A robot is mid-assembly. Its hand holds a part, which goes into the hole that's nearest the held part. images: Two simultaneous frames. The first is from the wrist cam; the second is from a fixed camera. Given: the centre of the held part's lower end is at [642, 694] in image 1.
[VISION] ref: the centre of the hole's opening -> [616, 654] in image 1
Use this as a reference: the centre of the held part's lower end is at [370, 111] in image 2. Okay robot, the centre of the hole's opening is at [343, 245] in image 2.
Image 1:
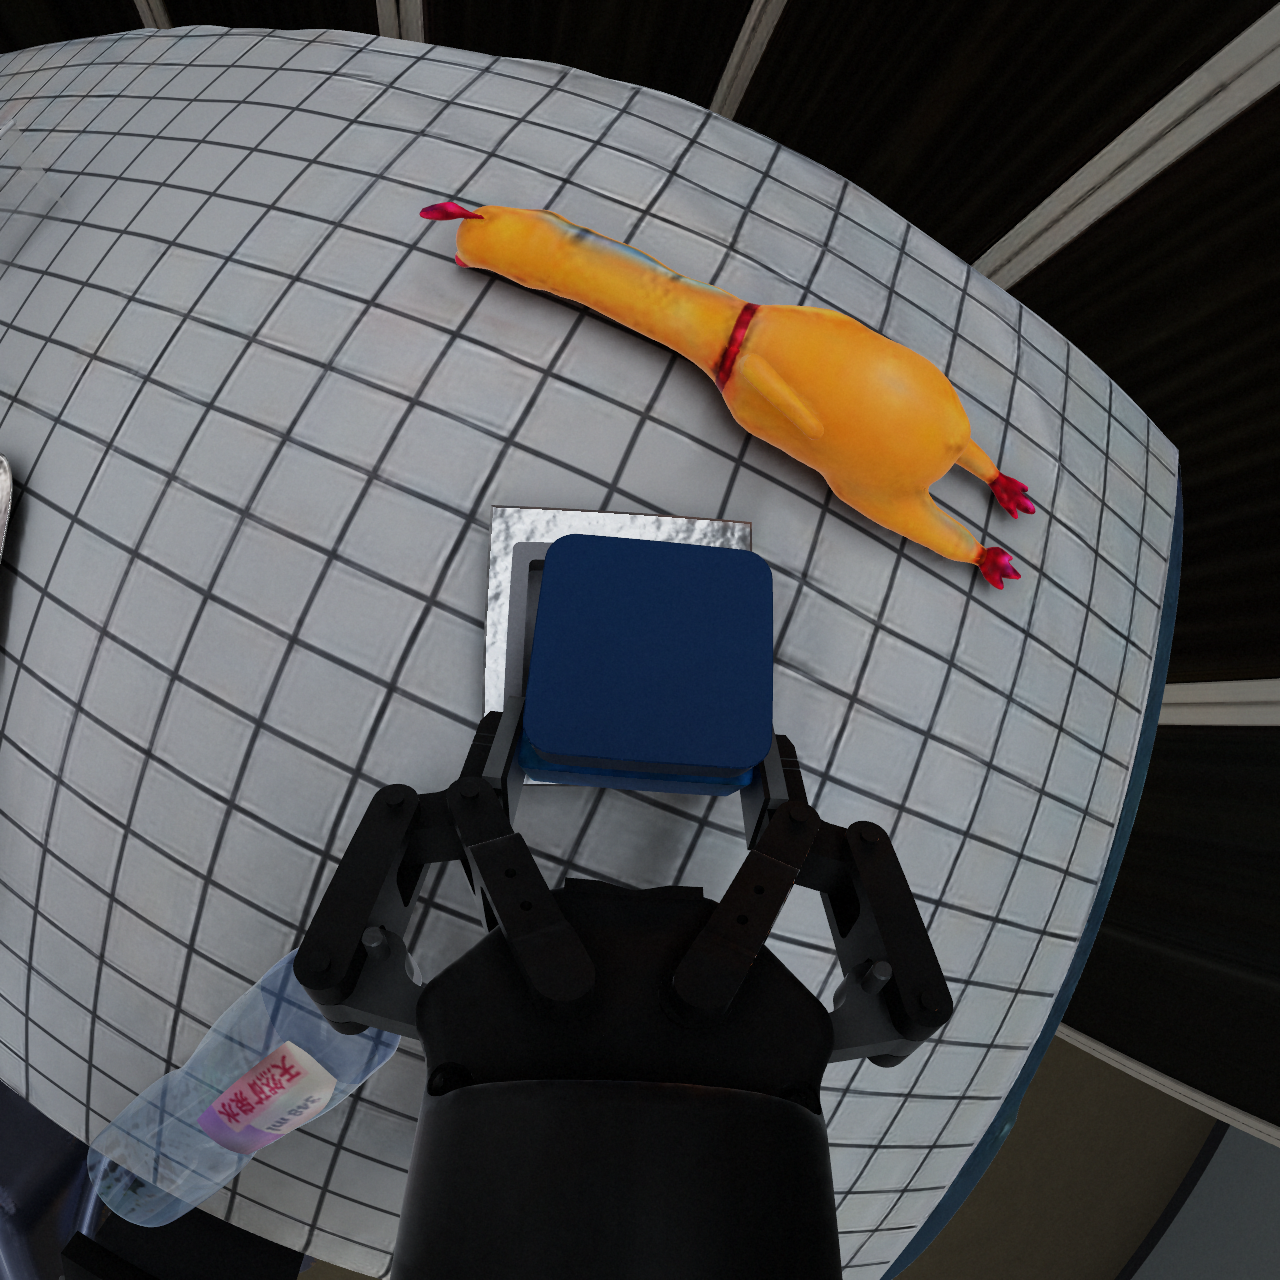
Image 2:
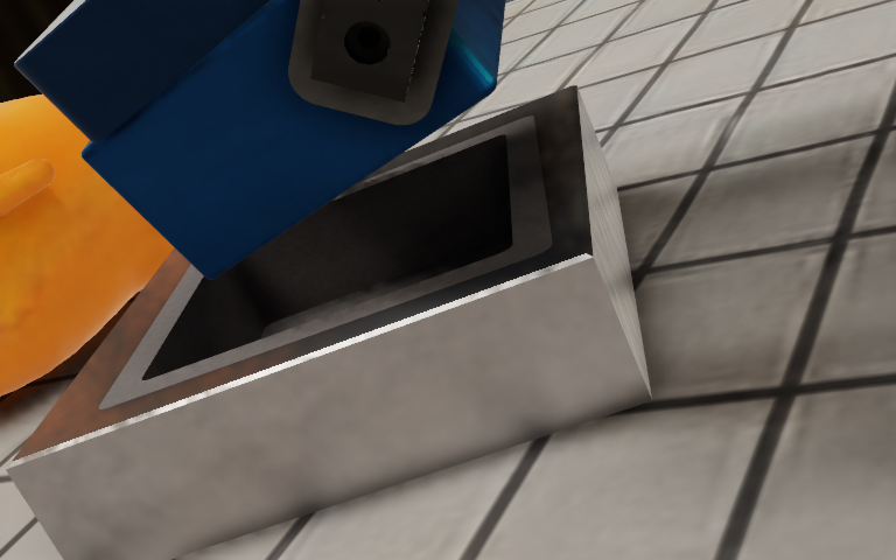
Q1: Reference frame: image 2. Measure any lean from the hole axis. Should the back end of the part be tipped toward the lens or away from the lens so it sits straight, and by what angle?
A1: Away from the lens, 3°
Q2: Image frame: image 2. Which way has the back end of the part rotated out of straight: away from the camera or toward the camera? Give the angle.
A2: Toward the camera, 3°
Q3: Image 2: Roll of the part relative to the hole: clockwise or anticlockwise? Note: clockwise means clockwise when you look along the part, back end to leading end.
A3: Clockwise
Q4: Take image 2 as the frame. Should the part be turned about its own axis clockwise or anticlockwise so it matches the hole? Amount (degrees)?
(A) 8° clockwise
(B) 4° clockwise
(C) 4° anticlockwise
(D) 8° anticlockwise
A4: D
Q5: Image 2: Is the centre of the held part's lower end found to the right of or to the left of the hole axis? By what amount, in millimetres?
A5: Right, 15.6 mm
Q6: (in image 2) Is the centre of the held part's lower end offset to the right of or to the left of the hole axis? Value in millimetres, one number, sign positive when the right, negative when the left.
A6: 15.6
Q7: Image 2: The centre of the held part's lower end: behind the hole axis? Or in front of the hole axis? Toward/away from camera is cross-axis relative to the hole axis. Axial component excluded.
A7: Behind
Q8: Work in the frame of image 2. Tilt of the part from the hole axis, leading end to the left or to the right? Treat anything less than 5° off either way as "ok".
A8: Right
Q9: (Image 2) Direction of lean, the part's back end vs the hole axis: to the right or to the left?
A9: Left
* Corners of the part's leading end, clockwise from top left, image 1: [562, 590], [744, 615], [729, 806], [529, 780]
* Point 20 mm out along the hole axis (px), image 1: [625, 650]
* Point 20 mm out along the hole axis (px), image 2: [298, 153]
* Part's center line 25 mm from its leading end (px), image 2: [280, 9]
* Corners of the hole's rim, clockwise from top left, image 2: [224, 243], [518, 127], [509, 249], [127, 390]
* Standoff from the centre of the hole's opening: 21.0 mm
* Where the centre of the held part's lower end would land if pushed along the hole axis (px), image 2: [415, 209]
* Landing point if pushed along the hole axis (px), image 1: [630, 694]
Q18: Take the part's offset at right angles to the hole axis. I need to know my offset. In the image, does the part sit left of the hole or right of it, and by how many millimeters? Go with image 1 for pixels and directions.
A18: Right of it, 5.4 mm
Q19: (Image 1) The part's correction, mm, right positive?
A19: -5.4 mm
